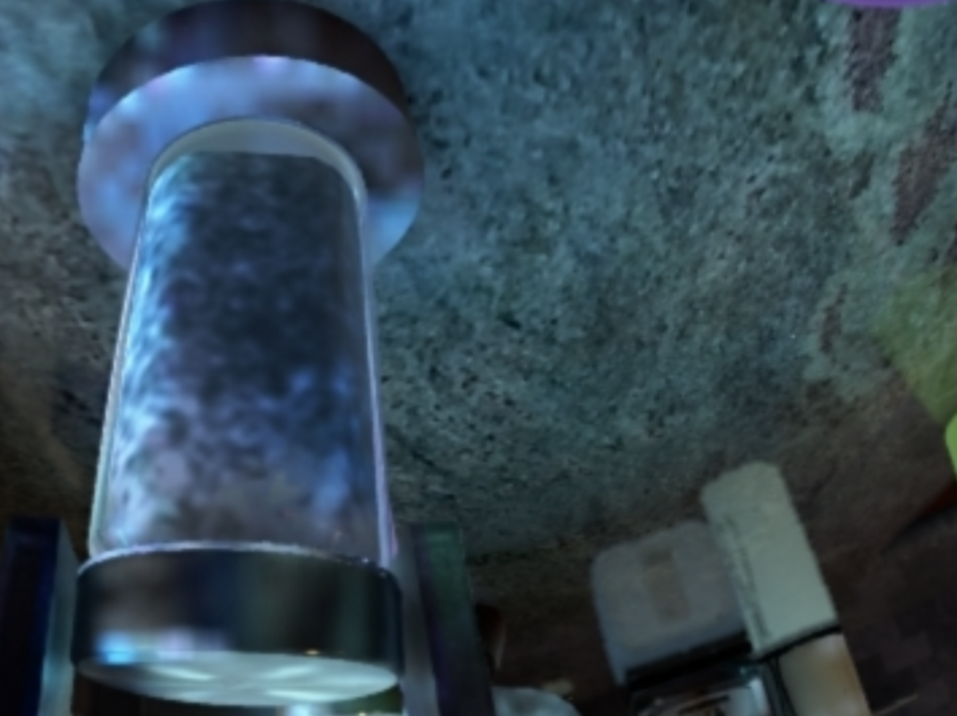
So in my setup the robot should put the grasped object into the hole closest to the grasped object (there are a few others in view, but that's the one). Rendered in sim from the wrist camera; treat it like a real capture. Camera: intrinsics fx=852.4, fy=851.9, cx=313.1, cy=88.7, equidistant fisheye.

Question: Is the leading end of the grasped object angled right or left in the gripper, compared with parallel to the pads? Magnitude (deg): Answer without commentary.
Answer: 3° right

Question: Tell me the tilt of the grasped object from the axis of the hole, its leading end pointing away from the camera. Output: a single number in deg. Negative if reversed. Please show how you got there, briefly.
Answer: Leading end at (254, 190)
50 mm back along its center line: (244, 422)
If it were straight, that would be at (271, 417)
The difference has a component of 4.2 px away from the camera
At about 3.11 px/mm, that's 4.2 / 3.11 = 1.4 mm
Its rear end leans asin(1.4 / 50) = 2° that way, so its leading end points towards the camera
Final answer: -2

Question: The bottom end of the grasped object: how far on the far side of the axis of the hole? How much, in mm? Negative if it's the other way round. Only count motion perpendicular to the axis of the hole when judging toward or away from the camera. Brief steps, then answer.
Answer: Leading end at (254, 190), hole at (252, 200)
Gap along the axis ≈ 4.1 mm
Pushed straight in, it lands at (253, 176)
Its miss has a component of 23.7 px towards the camera
Scale that way ≈ 3.55 px/mm
Offset = 23.7 / 3.55 = 6.7 mm
Final answer: -6.7

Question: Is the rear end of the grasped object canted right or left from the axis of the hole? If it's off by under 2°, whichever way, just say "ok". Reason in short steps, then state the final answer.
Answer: Leading end at (254, 190)
50 mm back along its center line: (244, 422)
If it were straight, that would be at (271, 417)
The difference has a component of 27.0 px left
At about 6.47 px/mm, that's 27.0 / 6.47 = 4.2 mm
Its rear end leans asin(4.2 / 50) = 5° that way, so its leading end points right
Final answer: left
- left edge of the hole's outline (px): (141, 206)
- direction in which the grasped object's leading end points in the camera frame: [-0.01, -0.64, 0.77]
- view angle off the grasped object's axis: 47°
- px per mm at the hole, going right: 5.0
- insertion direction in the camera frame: [-0.10, -0.62, 0.78]
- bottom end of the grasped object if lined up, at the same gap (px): (253, 214)
